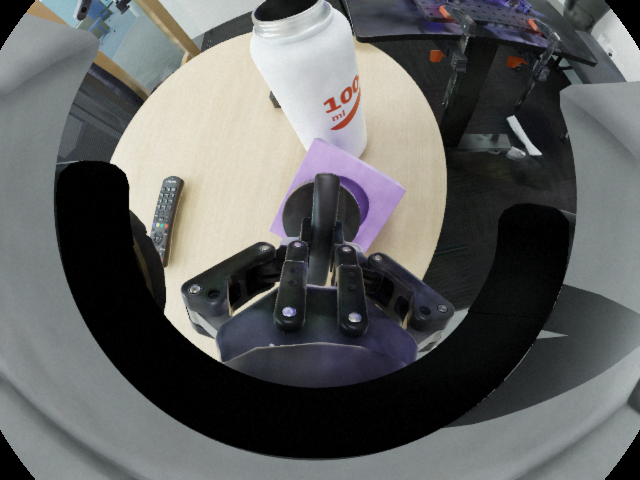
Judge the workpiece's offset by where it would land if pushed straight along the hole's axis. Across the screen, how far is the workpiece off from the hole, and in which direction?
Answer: 11.1 mm to the left
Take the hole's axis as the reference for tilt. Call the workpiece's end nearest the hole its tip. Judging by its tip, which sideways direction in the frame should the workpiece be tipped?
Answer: Right
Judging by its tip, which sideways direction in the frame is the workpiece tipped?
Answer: Left
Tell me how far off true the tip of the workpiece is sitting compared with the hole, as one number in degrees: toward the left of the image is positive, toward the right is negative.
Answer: 6°
